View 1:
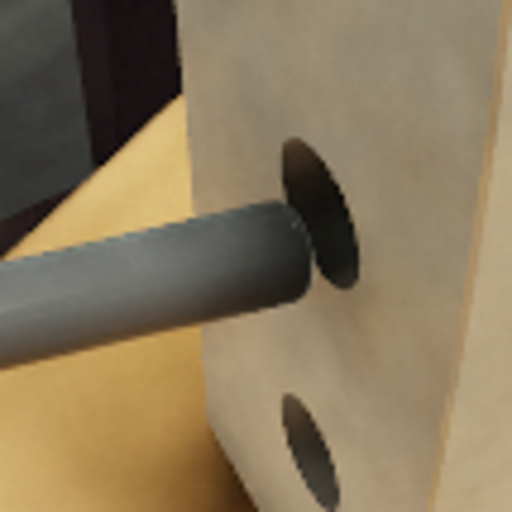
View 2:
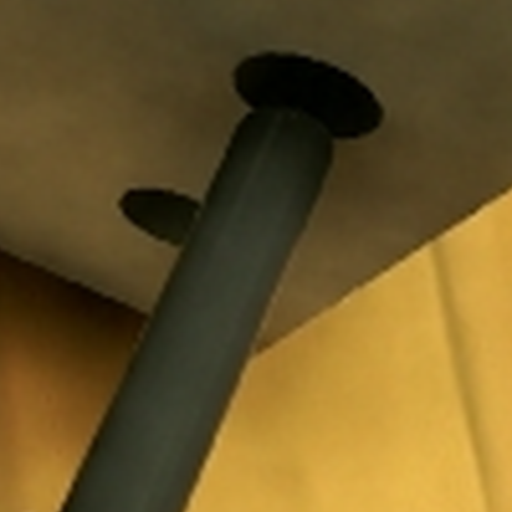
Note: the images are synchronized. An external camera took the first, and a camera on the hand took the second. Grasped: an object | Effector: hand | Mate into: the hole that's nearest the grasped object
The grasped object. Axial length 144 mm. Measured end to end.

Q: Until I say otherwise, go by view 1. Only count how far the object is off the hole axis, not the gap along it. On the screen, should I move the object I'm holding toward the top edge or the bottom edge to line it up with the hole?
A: top
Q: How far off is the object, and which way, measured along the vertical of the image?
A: 2 mm toward the bottom
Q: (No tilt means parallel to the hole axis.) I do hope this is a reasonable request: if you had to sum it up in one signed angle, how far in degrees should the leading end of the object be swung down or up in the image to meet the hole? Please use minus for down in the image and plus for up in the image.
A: +7°
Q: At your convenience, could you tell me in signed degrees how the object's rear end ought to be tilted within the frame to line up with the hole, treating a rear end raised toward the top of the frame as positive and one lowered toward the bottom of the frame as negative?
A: -7°
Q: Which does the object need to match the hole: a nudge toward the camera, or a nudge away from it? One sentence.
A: It needs a nudge toward the camera.
